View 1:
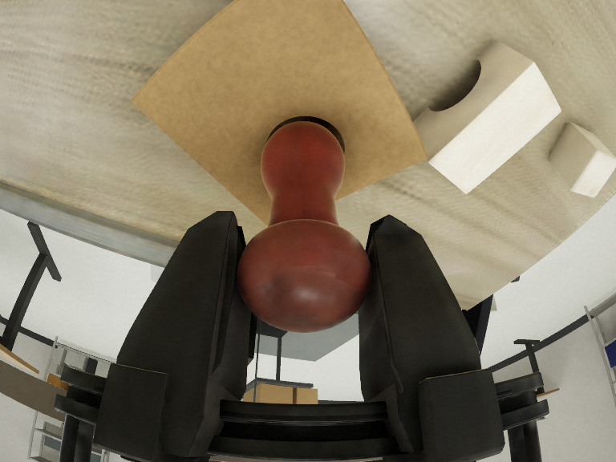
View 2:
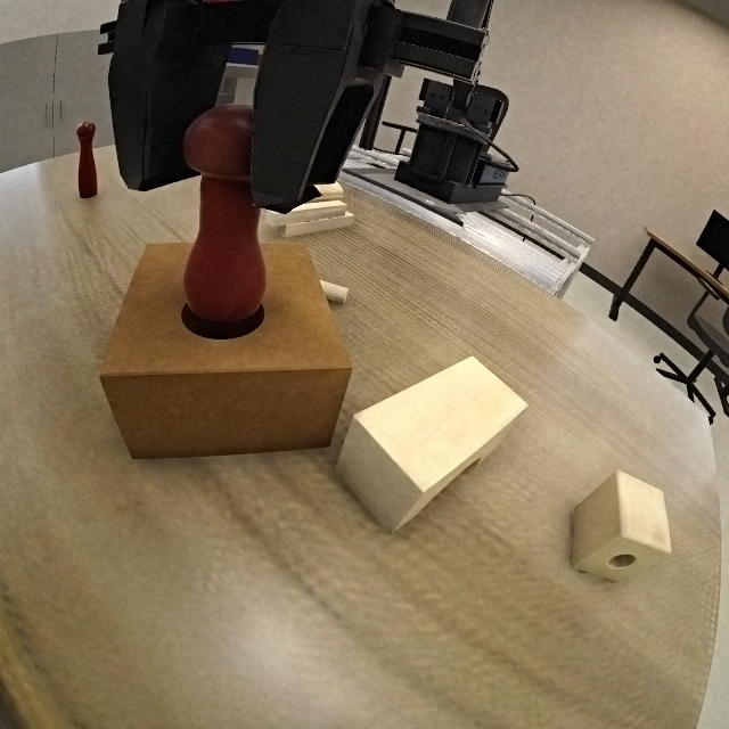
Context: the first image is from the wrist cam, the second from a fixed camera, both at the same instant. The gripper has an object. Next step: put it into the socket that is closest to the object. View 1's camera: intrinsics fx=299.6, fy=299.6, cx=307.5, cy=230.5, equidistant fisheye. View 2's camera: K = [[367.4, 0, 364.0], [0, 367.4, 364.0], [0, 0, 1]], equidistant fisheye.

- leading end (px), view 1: (302, 152)
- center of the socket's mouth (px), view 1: (305, 151)
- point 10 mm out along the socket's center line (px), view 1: (305, 169)
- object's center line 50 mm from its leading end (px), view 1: (304, 289)
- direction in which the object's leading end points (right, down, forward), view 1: [-0.02, -0.74, 0.67]
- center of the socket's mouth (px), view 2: (222, 312)
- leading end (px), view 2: (224, 300)
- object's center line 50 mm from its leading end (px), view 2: (240, 134)
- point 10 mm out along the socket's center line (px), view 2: (223, 284)
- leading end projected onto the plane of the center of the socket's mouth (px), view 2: (223, 308)
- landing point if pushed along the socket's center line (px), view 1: (302, 146)
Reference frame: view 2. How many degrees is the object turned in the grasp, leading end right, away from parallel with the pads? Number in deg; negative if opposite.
-1
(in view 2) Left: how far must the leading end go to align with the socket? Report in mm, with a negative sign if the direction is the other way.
0
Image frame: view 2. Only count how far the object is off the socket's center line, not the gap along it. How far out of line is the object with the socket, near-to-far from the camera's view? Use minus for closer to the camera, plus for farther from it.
+2 mm
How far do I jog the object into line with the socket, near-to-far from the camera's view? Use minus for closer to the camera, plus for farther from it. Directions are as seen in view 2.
-2 mm
